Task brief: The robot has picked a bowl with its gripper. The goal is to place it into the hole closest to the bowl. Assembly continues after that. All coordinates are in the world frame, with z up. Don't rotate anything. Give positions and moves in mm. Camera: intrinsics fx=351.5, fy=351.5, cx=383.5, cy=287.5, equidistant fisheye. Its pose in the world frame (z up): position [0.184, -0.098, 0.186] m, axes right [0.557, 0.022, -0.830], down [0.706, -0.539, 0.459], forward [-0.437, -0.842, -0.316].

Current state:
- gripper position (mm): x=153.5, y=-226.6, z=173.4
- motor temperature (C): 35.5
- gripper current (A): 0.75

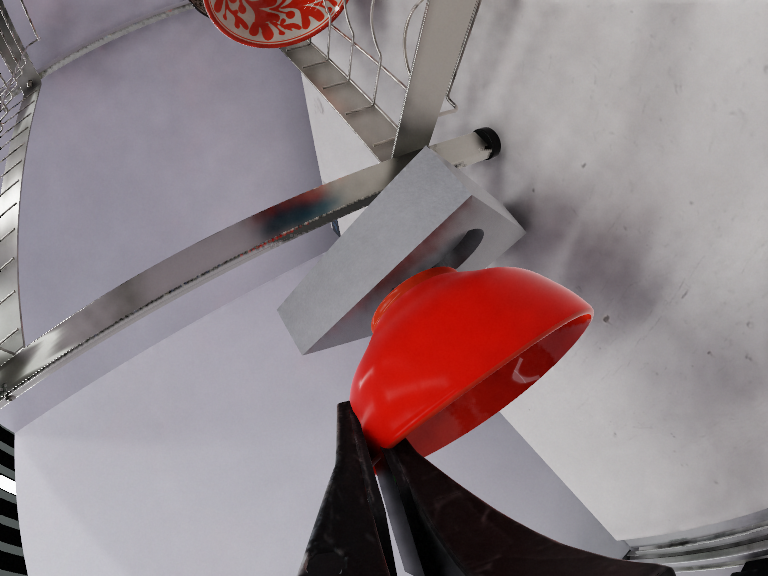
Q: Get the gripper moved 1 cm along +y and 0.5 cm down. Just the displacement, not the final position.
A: x=0.0, y=10.0, z=-5.0
